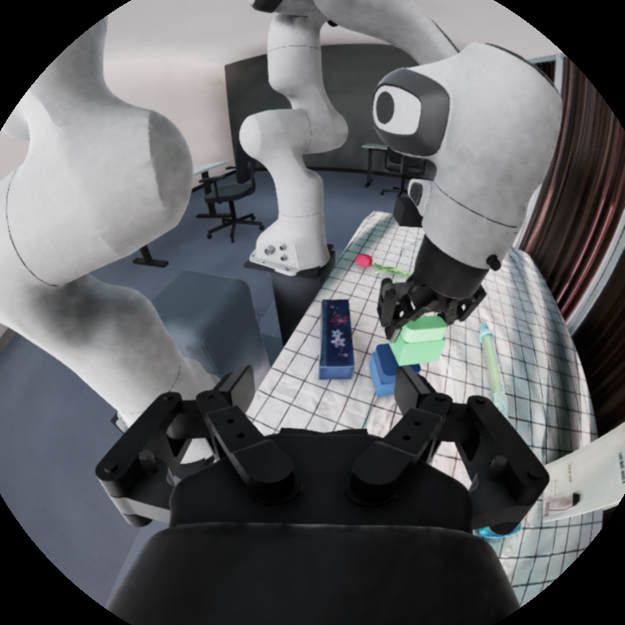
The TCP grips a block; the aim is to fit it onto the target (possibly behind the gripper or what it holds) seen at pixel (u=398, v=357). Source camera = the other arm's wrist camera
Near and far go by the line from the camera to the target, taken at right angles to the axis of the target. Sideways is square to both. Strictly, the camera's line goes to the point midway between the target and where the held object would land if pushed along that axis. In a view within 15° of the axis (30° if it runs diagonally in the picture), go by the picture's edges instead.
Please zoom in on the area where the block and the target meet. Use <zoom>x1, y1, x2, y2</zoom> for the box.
<zoom>350, 290, 450, 390</zoom>
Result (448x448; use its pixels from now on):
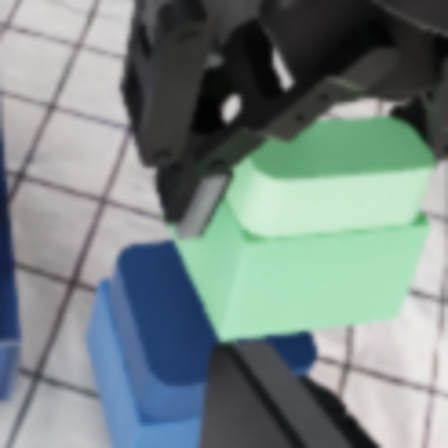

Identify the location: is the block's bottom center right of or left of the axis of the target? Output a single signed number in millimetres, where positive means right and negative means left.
14

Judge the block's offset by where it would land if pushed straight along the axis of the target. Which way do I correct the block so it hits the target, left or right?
left

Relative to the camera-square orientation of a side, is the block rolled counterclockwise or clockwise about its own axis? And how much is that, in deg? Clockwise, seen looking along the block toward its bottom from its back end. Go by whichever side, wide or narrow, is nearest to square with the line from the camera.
32 deg counterclockwise

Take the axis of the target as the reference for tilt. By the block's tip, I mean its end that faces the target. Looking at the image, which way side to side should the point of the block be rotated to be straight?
Left

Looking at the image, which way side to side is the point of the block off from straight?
Right

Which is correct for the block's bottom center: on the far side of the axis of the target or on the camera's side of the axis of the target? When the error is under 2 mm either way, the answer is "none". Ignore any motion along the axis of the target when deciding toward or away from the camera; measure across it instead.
far side

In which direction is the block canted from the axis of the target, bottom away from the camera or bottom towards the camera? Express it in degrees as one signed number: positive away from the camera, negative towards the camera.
-10

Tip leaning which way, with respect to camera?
Toward the camera.

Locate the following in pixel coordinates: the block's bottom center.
(277, 265)

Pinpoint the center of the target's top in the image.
(216, 304)

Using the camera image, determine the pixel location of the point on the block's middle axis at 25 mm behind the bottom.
(294, 203)

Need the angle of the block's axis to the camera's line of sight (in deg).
52

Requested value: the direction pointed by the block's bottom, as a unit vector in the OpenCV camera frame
[0.02, 0.85, 0.53]

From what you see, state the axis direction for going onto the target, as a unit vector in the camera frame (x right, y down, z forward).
[0.03, 0.73, 0.68]

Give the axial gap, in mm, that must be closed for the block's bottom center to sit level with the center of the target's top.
19 mm

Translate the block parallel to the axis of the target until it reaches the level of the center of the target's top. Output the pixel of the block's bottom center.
(262, 301)
